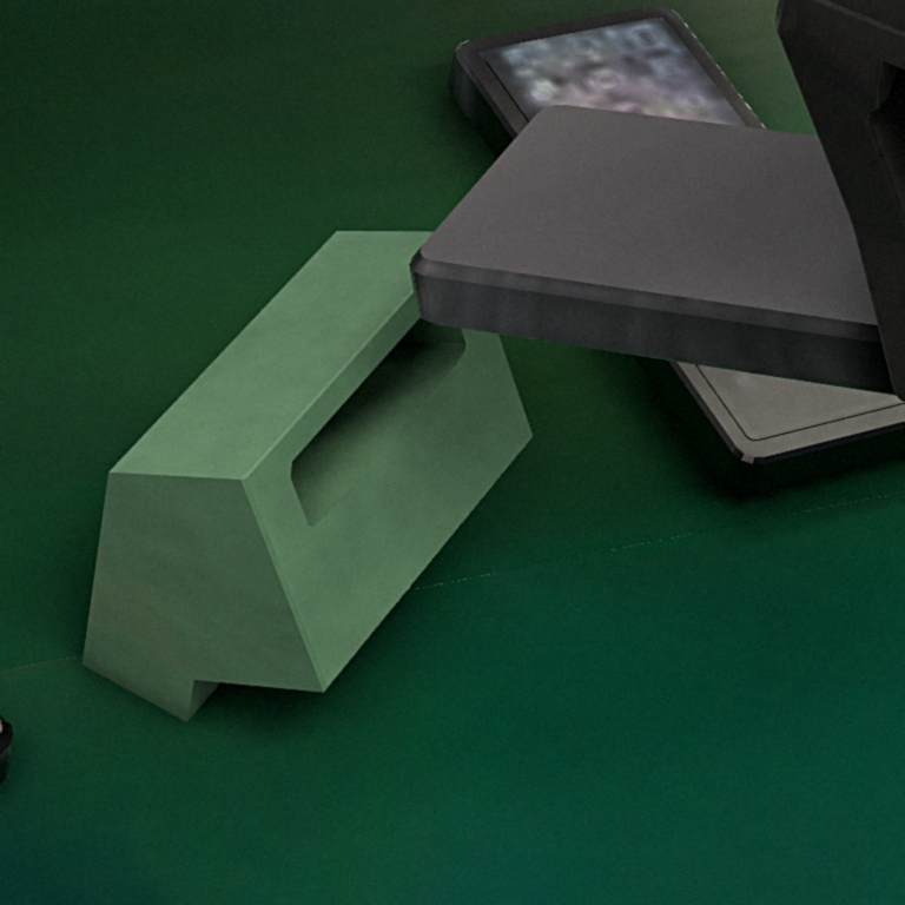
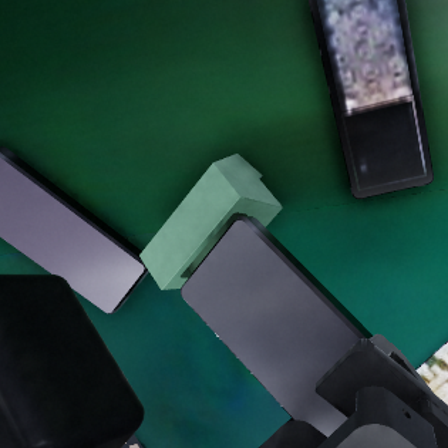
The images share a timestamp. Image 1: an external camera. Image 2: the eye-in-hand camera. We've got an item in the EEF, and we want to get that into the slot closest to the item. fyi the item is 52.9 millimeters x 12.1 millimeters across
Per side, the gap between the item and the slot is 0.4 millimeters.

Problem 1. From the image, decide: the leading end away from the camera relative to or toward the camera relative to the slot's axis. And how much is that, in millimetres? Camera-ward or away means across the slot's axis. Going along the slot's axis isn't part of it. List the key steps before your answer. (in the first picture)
The first picture: leading end at [477, 207], slot at [380, 407]
The second picture: leading end at [212, 252], slot at [213, 246]
Let g be the gap along the axis, d the offset away from the first picture's camera, and s the offset downward in the first picture
s ≈ -33.1 mm
In the first picture it looks 14.2 mm out along the axis: 0.82 g + 0.57 d + 0.02 s = 14.2
In the second picture it looks -2.0 mm across the axis (right is positive): 1.0 d - 0.05 s = -2.0
Solving: g = 20.7 mm, d = -3.7 mm
Answer: 3.7 mm toward

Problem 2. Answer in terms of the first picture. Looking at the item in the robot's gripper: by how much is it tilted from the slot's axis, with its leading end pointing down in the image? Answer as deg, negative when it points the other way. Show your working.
Leading end at [477, 207]
50 mm back along its center line: [762, 246]
If it were straight, that would be at [747, 208]
The difference has a component of 37.1 px down in the image
At about 6.46 px/mm, that's 37.1 / 6.46 = 5.7 mm
Its tail end leans asin(5.7 / 50) = 7° that way, so its leading end points up in the image
Answer: -7

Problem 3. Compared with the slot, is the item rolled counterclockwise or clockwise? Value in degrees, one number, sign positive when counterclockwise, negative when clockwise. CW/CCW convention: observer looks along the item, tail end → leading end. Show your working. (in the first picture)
Across its leading end, its midline runs from [472, 177] to [481, 237]
Matched to the slot, that would run from [472, 177] to [481, 236]
So it's rolled about 1° clockwise
Answer: -1

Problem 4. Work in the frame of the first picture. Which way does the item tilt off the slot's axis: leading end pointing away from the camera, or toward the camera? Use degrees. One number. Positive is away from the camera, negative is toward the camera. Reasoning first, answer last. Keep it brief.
Leading end at [477, 207]
50 mm back along its center line: [762, 246]
If it were straight, that would be at [747, 208]
The difference has a component of 20.2 px away from the camera
At about 3.15 px/mm, that's 20.2 / 3.15 = 6.4 mm
Its tail end leans asin(6.4 / 50) = 7° that way, so its leading end points toward the camera
Answer: -7

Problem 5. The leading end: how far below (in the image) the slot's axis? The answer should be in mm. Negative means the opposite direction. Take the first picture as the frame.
-33.1

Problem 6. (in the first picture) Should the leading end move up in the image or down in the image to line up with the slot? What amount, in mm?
33.1 mm down
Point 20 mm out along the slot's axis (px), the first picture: [480, 411]
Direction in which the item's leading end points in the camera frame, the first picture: [-0.89, -0.15, 0.44]
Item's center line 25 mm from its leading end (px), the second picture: [247, 288]
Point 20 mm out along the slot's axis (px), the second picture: [232, 272]
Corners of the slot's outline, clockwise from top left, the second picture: [234, 211], [249, 214], [194, 277], [178, 278]
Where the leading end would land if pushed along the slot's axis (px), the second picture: [191, 222]
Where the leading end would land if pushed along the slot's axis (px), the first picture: [372, 207]

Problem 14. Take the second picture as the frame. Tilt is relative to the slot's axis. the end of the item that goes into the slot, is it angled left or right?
left

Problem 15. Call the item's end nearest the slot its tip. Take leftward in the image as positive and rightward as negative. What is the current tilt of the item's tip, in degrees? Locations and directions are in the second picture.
7°
